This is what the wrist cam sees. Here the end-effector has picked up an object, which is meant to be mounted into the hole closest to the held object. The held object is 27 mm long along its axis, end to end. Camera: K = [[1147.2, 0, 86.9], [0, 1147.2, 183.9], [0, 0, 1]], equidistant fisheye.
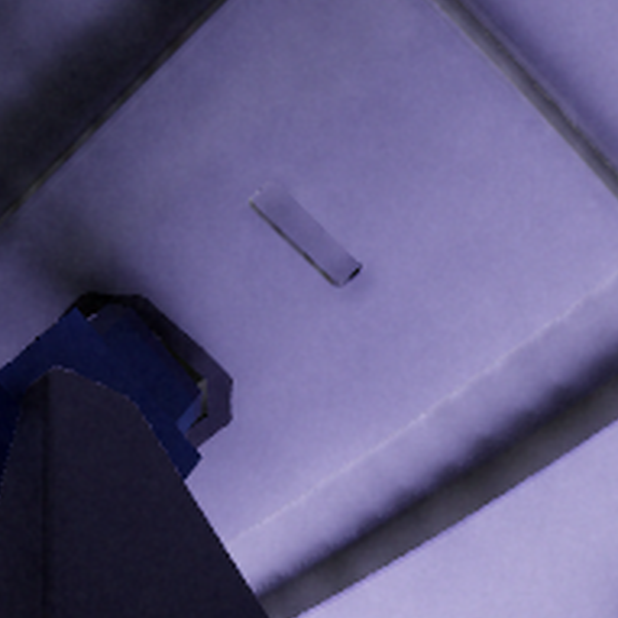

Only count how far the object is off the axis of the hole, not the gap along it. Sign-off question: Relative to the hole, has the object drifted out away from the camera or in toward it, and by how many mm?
In toward the camera, 3 mm
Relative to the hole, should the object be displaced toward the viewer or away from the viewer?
Away from the viewer
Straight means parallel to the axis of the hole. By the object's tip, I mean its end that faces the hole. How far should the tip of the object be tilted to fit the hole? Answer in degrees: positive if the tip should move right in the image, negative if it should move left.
-12°
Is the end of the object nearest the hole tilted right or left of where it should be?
right
